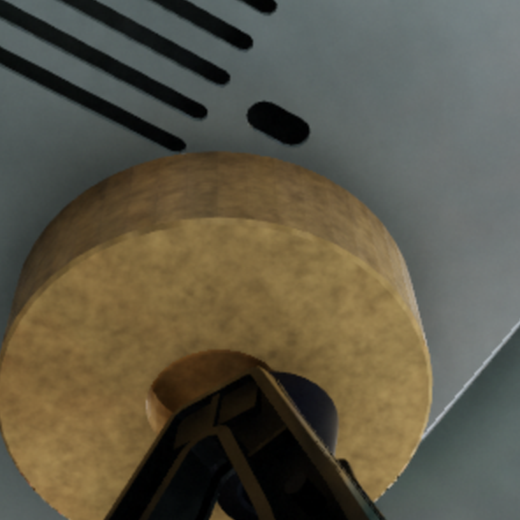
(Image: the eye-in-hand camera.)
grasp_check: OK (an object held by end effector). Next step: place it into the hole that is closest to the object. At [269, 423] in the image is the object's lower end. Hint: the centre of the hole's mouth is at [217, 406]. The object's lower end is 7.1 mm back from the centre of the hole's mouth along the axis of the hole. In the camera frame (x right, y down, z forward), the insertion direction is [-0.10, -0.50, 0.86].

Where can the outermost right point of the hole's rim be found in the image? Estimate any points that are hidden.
[288, 403]
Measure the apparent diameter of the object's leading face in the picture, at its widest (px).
139 px
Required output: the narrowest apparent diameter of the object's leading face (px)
105 px
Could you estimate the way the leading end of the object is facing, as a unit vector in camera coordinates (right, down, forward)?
[-0.08, -0.52, 0.85]
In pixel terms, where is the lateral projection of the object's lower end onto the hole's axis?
[217, 440]
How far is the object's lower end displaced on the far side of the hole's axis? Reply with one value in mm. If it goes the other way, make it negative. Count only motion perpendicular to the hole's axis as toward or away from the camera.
-2.7
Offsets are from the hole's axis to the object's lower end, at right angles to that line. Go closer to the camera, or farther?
Farther.
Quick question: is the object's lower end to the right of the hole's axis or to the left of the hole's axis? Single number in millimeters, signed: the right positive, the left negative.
6.9
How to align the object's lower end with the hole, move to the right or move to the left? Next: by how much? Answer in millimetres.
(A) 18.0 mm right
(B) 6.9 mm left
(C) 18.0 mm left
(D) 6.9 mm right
B
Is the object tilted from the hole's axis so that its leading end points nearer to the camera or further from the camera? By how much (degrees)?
Nearer, 1°
